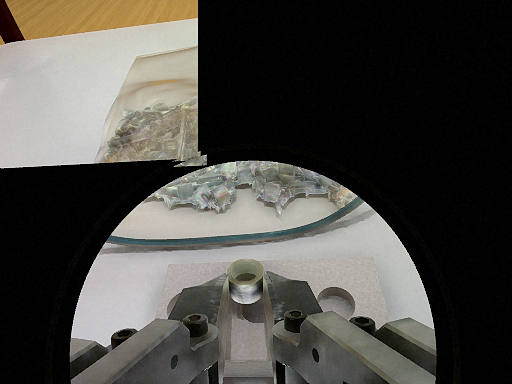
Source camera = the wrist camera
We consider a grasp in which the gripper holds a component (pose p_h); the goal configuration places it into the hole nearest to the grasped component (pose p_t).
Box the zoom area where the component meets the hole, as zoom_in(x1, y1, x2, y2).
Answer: zoom_in(200, 240, 300, 340)
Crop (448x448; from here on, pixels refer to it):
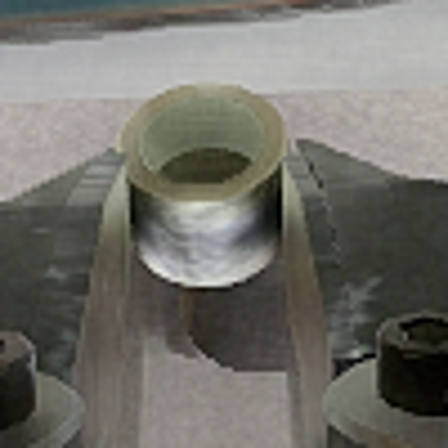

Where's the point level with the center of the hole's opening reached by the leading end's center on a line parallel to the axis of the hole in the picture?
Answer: (220, 274)

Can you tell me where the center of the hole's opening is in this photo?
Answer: (263, 293)

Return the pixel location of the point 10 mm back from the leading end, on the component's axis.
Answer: (203, 152)

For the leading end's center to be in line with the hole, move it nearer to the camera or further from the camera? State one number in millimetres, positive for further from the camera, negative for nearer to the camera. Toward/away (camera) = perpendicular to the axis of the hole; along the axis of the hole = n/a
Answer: -2.9

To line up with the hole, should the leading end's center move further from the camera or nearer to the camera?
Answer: nearer

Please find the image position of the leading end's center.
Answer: (211, 233)

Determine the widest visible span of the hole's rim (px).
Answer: 168

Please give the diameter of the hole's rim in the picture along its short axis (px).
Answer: 152

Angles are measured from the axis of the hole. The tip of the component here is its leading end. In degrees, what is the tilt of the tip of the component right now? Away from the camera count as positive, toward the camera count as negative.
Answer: -11°

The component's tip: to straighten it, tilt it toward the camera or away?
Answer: Away, by 11°.

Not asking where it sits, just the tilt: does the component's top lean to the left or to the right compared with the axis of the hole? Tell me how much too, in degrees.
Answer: 4° right

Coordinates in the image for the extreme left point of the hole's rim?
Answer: (180, 312)

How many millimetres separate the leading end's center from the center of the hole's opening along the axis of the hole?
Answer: 7.1 mm

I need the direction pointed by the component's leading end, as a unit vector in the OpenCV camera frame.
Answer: [0.06, 0.85, 0.52]

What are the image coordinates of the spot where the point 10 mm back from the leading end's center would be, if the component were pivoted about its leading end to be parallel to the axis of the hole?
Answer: (198, 171)

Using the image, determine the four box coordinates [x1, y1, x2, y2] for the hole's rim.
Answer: [180, 218, 347, 373]
